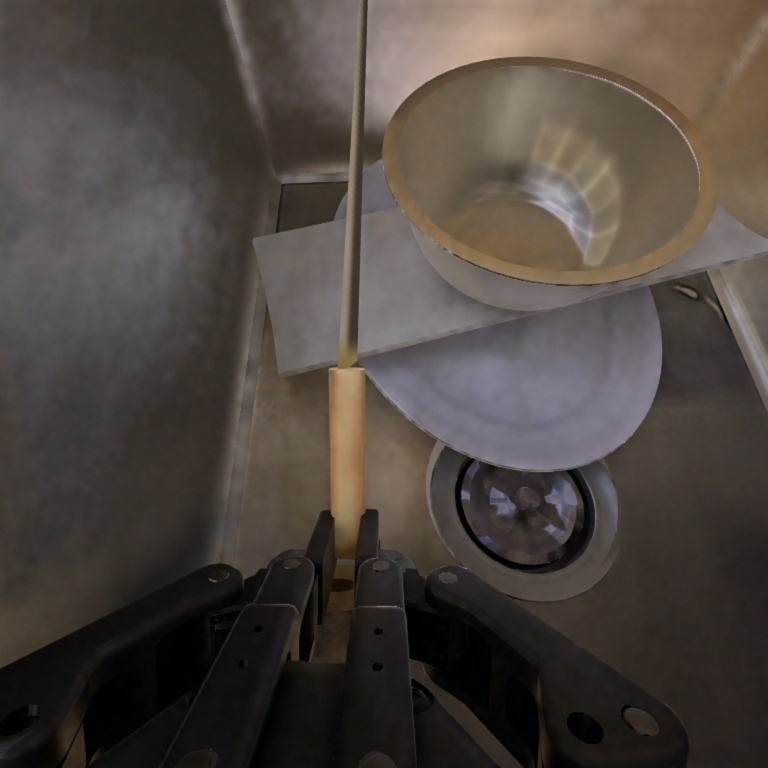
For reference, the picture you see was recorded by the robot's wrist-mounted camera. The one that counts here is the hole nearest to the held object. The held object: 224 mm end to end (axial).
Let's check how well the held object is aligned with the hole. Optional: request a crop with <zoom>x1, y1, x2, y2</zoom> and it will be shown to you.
<zoom>210, 420, 420, 630</zoom>
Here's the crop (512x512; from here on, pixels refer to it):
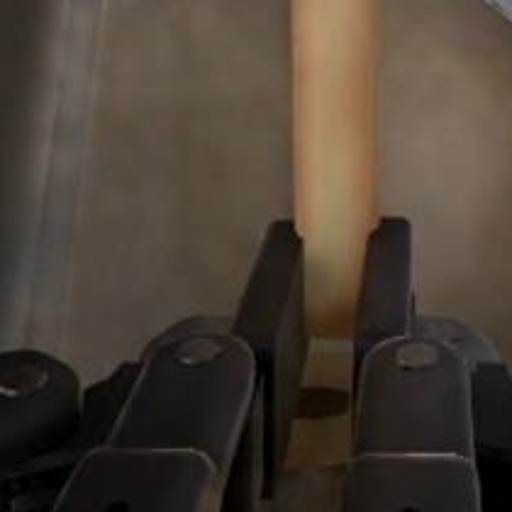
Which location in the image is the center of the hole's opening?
(303, 402)
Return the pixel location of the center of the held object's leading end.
(338, 322)
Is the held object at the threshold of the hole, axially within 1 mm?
No
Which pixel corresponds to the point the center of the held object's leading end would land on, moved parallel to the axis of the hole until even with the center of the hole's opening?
(337, 393)
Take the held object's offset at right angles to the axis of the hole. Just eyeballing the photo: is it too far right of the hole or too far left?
It's too far right.
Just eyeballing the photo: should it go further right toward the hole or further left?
It should go further left.
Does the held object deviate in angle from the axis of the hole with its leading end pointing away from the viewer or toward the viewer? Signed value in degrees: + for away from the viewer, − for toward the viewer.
14
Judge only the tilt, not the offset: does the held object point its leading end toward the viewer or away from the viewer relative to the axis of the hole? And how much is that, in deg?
14 deg away
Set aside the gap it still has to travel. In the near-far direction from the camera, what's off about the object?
It's too far from the camera.
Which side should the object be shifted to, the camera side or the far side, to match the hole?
The camera side, 2.7 mm.
